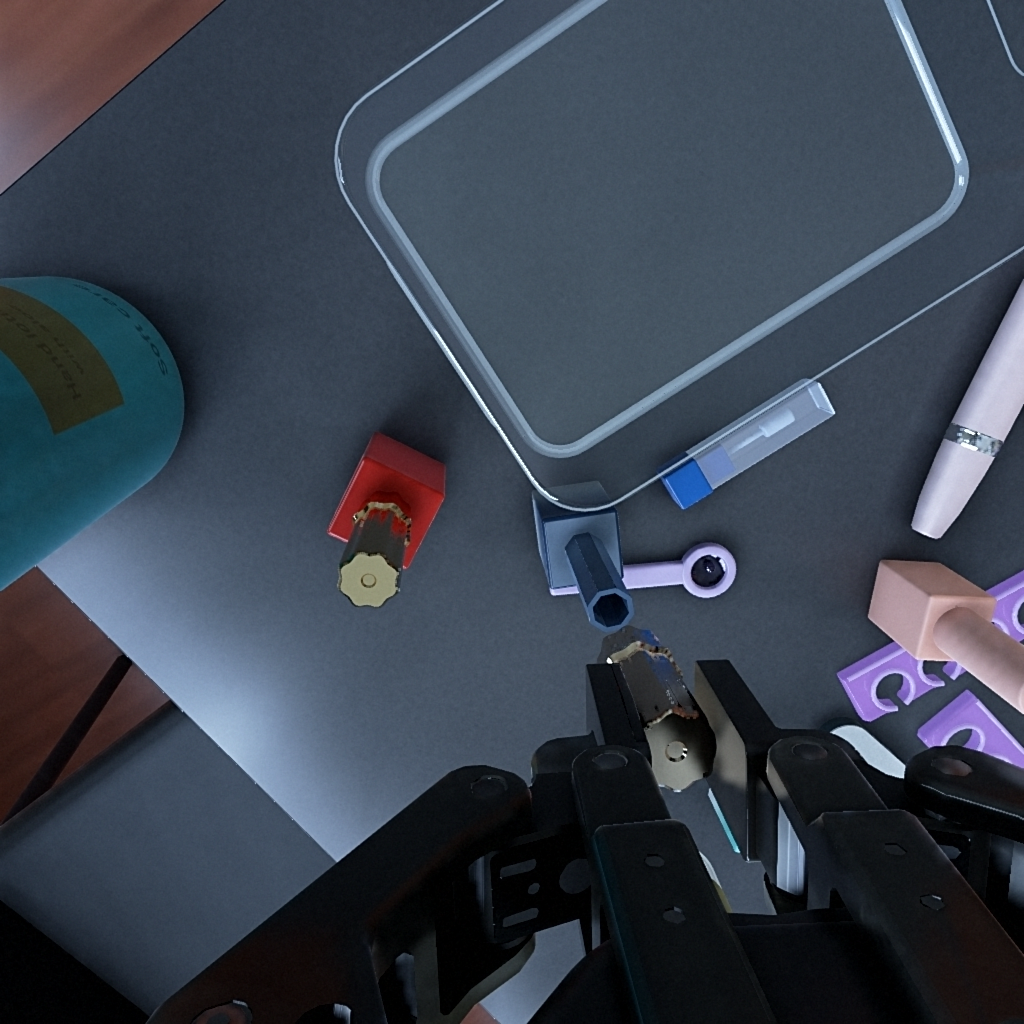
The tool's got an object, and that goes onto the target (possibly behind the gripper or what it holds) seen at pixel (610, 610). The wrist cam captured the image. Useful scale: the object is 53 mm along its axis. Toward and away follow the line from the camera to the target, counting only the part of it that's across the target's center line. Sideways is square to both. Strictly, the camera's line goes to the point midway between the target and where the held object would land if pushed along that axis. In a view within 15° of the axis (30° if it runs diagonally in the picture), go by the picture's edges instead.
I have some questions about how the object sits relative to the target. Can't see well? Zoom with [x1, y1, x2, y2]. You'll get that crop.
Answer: [460, 560, 720, 820]
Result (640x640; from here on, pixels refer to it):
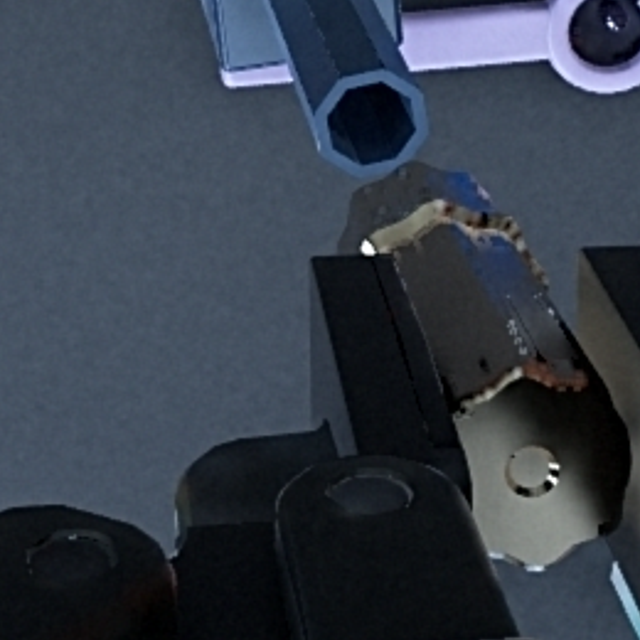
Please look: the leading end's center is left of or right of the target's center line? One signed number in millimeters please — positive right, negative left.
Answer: 0
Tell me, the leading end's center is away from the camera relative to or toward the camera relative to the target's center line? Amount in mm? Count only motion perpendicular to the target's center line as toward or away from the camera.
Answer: 0 mm
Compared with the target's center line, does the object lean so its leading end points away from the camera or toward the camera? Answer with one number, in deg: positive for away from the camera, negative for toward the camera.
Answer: +9
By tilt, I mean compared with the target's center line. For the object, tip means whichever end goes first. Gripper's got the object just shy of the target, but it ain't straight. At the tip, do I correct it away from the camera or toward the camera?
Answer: Toward
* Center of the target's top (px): (371, 123)
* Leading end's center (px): (420, 242)
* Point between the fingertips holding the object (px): (486, 361)
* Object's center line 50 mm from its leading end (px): (522, 454)
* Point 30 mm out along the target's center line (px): (425, 245)
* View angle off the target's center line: 26°
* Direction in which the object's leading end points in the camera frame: [-0.01, -0.15, 0.99]
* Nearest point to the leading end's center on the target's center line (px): (424, 242)
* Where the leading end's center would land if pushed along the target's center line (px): (367, 123)
